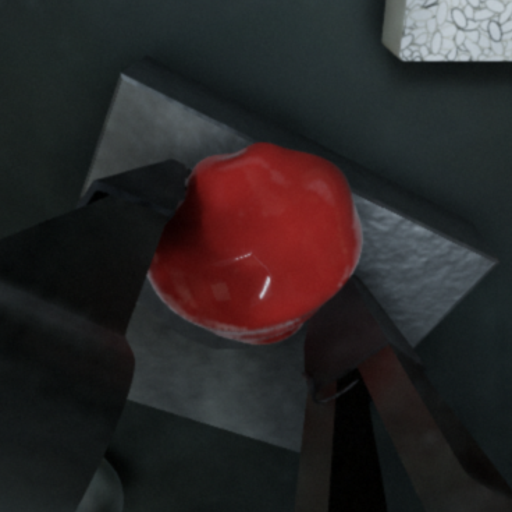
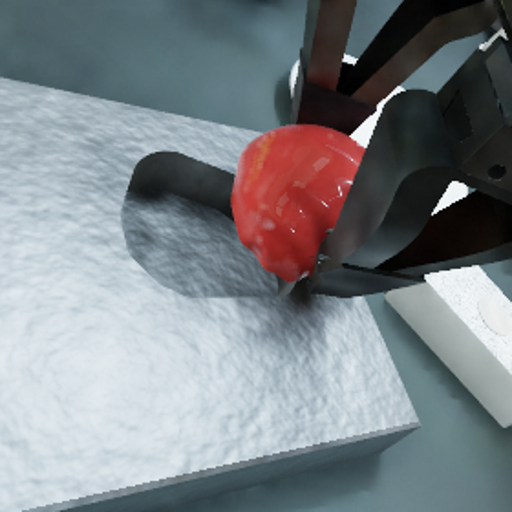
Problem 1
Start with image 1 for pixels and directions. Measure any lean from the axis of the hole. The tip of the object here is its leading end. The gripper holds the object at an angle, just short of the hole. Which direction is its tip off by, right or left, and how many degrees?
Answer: Left, 6 degrees

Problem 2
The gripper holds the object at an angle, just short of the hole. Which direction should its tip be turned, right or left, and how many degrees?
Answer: Right, 6 degrees

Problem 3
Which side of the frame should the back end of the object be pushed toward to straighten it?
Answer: Left

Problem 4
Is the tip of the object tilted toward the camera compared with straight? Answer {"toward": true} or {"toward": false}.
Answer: {"toward": false}

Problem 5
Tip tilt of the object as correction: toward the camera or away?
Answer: As correction, the tip should be tilted 2° toward the camera.

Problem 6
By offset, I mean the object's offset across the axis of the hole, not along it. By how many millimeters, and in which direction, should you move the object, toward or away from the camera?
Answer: 23.4 mm away from the camera

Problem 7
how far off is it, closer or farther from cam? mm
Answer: closer, 23.4 mm

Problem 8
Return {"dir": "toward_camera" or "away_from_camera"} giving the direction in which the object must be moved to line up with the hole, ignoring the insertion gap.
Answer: {"dir": "away_from_camera"}

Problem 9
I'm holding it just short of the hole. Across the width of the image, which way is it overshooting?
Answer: To the right.

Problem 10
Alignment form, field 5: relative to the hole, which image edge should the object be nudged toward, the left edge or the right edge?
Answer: Left edge

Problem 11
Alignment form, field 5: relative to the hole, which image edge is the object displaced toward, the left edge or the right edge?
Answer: Right edge
